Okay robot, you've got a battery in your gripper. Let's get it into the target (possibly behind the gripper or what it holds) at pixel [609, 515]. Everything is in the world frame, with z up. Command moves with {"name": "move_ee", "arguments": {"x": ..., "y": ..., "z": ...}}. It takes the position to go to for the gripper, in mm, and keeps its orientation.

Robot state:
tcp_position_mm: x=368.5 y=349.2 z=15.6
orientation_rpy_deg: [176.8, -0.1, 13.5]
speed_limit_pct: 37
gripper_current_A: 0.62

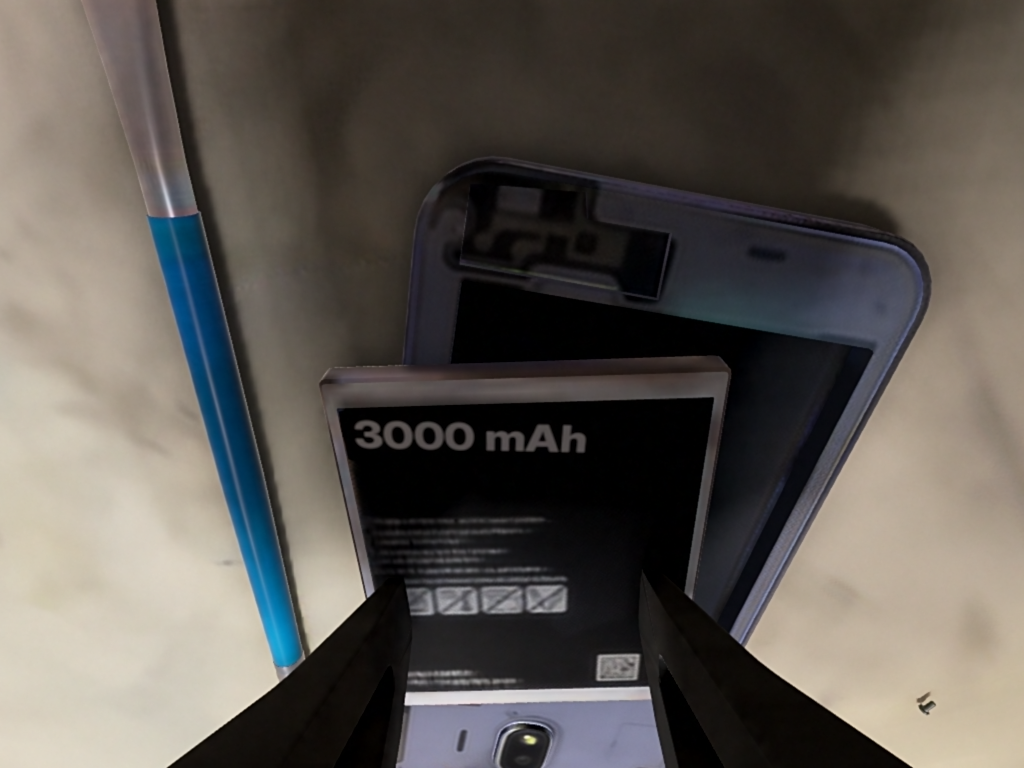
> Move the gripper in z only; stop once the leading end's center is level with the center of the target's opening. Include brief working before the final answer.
Now at x=368.5 y=349.2 z=15.6
Move by x=0.0 y=0.0 z=-0.3
x: 368.5 + 0.0 = 368.5
y: 349.2 + 0.0 = 349.2
z: 15.6 - 0.3 = 15.3
Final answer: {"name": "move_ee", "arguments": {"x": 368.5, "y": 349.2, "z": 15.3}}
